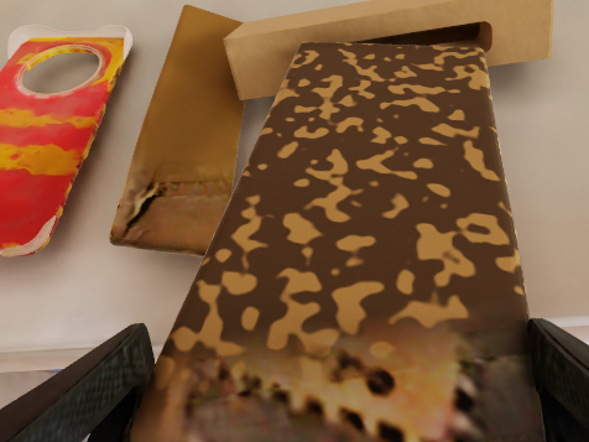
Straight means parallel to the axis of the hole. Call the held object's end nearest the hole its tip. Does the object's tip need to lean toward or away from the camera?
It needs to lean away from the camera.
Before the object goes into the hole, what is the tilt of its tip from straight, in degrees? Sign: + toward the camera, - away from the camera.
+13.5°
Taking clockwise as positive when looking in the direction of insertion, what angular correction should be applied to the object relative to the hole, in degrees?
-9.3°
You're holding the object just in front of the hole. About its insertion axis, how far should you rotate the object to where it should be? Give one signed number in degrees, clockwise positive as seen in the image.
-9.3°
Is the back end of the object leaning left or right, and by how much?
Left, 7.1°
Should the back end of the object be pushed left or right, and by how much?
Right, 7.1°
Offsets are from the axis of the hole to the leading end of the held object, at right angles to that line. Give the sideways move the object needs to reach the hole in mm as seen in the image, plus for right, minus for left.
+3.7 mm
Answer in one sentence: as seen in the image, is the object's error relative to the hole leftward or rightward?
Its error is leftward.
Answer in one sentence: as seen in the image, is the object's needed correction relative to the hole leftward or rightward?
Its needed correction is rightward.
